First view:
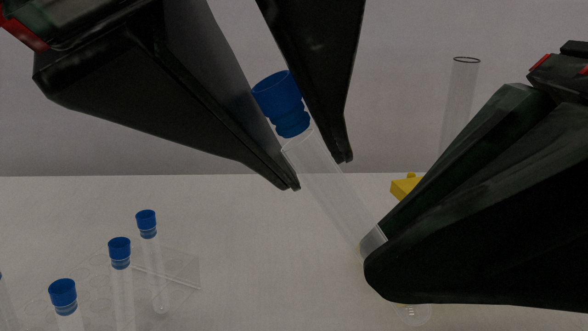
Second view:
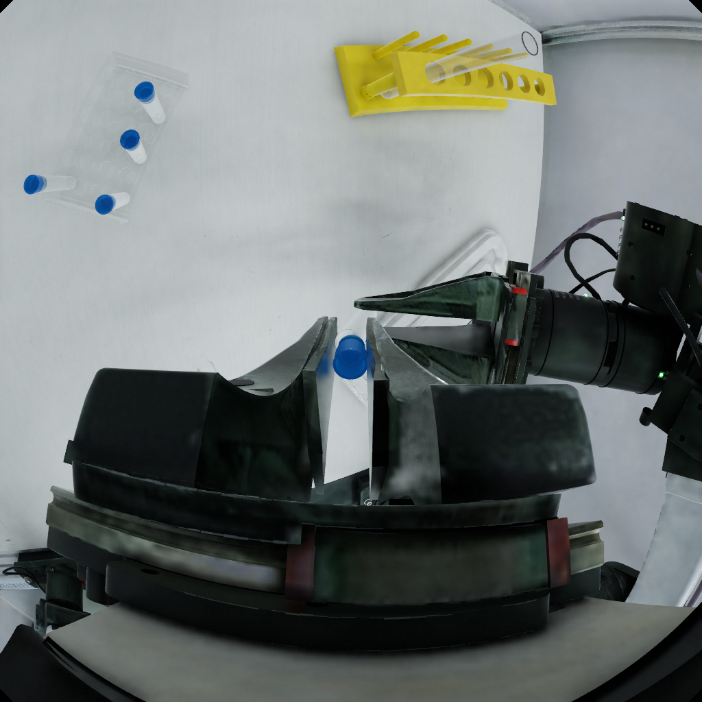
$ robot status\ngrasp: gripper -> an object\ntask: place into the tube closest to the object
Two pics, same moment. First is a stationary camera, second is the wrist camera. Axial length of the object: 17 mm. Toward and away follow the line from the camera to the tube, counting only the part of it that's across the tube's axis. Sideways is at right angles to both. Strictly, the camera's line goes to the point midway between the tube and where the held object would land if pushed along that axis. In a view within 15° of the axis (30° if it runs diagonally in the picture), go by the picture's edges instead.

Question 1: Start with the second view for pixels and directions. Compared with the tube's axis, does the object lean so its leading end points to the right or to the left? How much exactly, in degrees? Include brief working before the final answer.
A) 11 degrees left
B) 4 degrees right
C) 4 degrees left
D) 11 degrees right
Leading end at [351, 345]
10 mm back along its center line: [350, 356]
If it were straight, that would be at [347, 352]
The difference has a component of 5.0 px to the right
At about 2.58 px/mm, that's 5.0 / 2.58 = 1.9 mm
Its tail end leans asin(1.9 / 10) = 11° that way, so its leading end points to the left
Final answer: A

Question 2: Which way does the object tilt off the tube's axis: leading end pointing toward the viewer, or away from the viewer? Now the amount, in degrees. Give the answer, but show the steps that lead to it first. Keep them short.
Leading end at [351, 345]
10 mm back along its center line: [350, 356]
If it were straight, that would be at [347, 352]
The difference has a component of 2.1 px away from the viewer
At about 2.43 px/mm, that's 2.1 / 2.43 = 0.9 mm
Its tail end leans asin(0.9 / 10) = 5° that way, so its leading end points toward the viewer
Final answer: Toward, 5 degrees

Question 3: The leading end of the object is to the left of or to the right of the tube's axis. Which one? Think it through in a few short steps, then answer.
Leading end at [351, 345], tube at [349, 343]
Gap along the axis ≈ 2.8 mm
Pushed straight in, it lands at [352, 343]
Its miss has a component of 3.4 px to the right
Scale that way ≈ 2.37 px/mm
Offset = 3.4 / 2.37 = 1.4 mm
Final answer: Right
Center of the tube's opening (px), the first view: [296, 139]
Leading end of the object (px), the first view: [296, 129]
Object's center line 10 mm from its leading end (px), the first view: [280, 101]
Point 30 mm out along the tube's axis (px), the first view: [238, 55]
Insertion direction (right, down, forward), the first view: [0.56, 0.79, 0.24]
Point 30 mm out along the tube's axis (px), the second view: [334, 366]
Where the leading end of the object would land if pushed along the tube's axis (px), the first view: [301, 137]
